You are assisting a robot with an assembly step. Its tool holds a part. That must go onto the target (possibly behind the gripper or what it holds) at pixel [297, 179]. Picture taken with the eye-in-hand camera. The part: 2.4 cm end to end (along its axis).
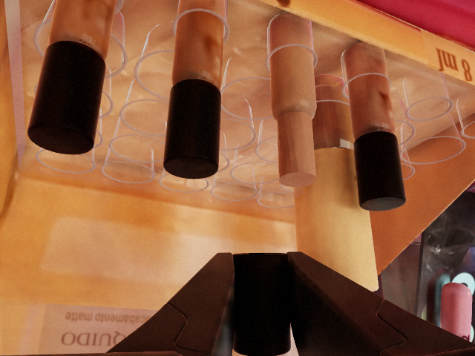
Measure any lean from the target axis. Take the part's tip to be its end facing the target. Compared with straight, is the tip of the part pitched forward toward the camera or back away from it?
The tip is pitched forward toward the camera.
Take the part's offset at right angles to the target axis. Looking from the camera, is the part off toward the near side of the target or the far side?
Near side
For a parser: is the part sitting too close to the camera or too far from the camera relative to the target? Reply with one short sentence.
It is too close to the camera.
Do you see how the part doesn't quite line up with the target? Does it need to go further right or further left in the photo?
It needs to go further right.
